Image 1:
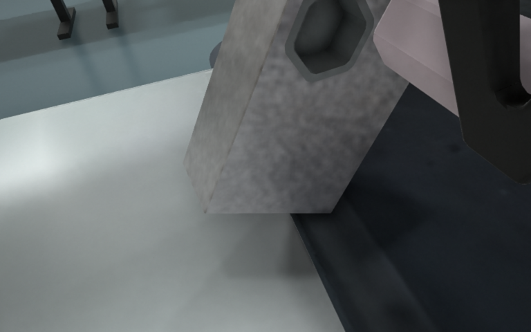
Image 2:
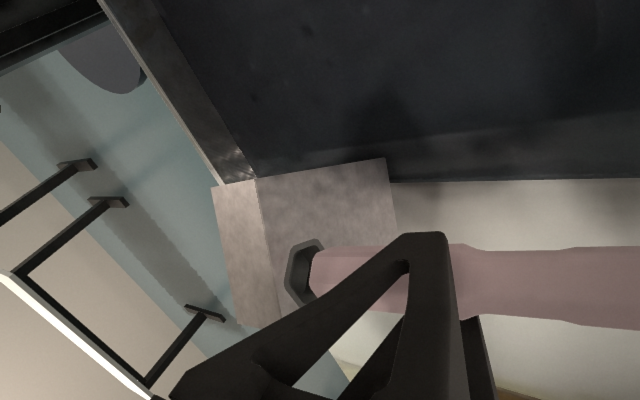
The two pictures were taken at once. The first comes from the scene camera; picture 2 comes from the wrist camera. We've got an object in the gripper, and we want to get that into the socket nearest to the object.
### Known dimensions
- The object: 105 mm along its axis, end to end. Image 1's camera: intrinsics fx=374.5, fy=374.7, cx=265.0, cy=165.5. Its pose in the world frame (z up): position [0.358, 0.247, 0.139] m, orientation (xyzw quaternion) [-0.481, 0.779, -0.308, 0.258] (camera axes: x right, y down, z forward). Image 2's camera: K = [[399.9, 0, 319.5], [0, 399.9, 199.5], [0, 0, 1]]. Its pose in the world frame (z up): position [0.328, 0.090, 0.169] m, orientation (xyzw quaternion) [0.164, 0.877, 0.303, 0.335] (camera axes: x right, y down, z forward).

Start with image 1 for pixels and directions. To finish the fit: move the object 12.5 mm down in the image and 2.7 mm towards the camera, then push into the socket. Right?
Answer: Yes. It's already straight, so go ahead.
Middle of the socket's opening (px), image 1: (330, 35)
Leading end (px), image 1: (406, 23)
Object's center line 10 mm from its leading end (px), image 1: (433, 38)
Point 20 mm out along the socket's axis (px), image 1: (369, 61)
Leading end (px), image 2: (326, 275)
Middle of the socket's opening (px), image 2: (310, 273)
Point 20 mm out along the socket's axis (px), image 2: (344, 275)
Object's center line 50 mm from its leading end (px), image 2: (451, 280)
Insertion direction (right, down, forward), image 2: [-0.72, 0.08, 0.69]
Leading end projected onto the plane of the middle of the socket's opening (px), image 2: (288, 273)
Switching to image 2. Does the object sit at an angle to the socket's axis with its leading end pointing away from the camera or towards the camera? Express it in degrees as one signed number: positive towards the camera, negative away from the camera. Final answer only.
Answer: 2
